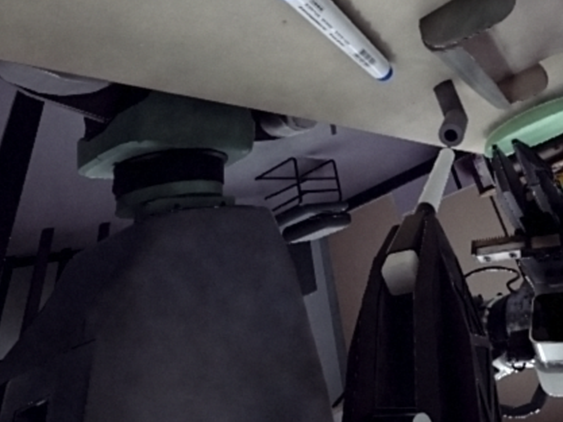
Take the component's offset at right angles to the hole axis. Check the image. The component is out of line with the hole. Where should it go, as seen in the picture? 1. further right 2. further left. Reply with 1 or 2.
2
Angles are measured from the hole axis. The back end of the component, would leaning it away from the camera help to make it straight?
Yes
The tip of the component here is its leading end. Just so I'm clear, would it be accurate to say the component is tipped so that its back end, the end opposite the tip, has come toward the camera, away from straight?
Yes
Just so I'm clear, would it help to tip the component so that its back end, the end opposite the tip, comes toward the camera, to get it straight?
No
